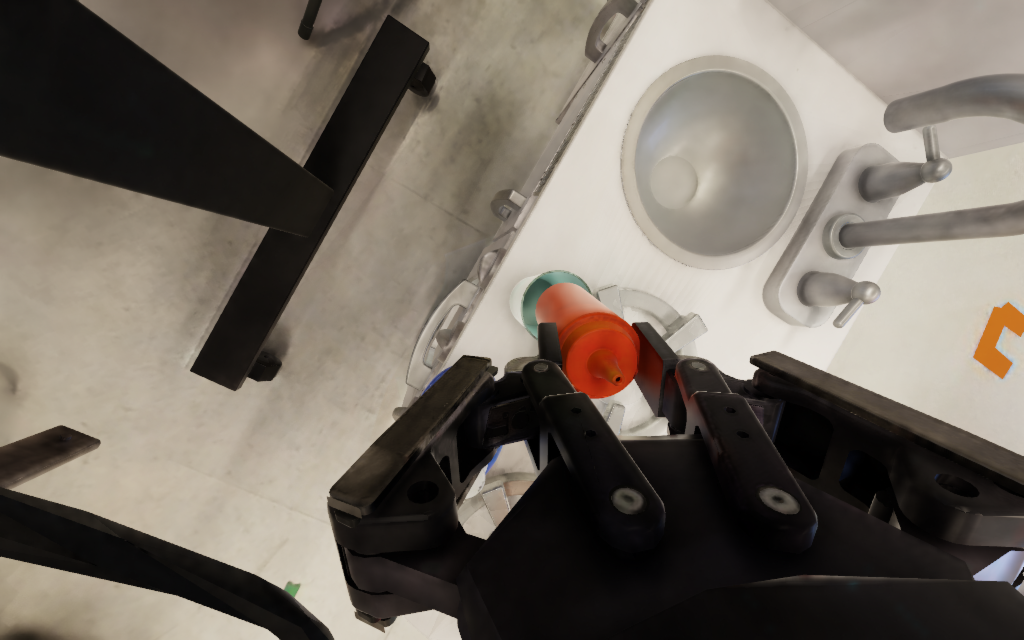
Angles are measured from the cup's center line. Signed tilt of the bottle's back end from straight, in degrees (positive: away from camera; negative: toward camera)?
-5°
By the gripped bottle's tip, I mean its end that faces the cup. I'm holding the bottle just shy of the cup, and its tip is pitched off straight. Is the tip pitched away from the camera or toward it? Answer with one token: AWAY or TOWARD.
AWAY
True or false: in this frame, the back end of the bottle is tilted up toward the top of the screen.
False
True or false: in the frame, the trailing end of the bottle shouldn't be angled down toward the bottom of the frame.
True
